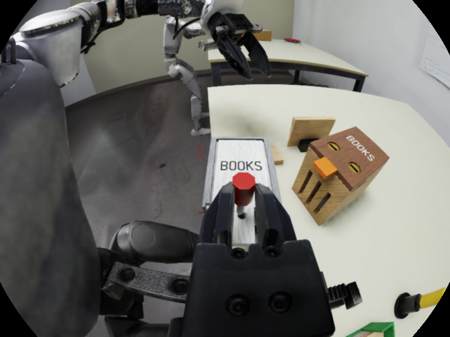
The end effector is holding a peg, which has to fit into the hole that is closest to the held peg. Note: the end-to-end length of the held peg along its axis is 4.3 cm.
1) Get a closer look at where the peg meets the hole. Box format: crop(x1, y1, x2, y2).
crop(180, 160, 280, 260)
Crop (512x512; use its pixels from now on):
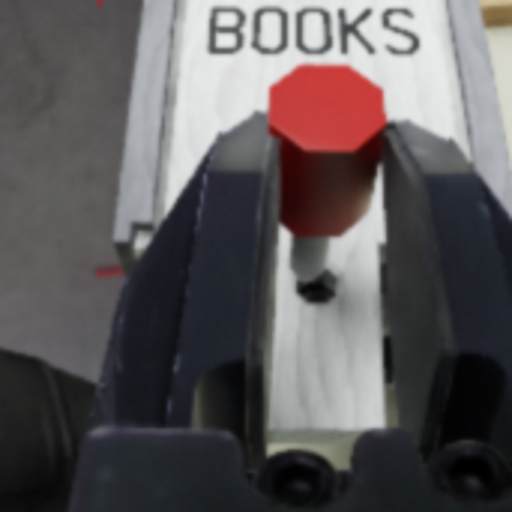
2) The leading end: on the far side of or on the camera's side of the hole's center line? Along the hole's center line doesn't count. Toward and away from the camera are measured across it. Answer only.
camera's side
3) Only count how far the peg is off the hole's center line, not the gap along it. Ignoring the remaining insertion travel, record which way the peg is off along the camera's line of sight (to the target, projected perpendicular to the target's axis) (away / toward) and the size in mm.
Toward, 2.4 mm
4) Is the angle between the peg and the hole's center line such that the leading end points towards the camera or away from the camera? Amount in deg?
towards, 4°
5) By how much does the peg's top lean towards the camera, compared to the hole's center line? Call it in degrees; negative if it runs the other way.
-4
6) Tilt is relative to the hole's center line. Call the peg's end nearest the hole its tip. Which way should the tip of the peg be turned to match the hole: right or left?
Right
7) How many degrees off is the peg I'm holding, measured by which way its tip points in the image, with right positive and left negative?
-2°
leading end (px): x=306, y=274
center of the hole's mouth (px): x=317, y=282
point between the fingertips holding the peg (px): x=320, y=149
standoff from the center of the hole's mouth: 7.4 mm
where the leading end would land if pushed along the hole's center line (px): x=304, y=293
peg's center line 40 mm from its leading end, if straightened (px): x=315, y=136
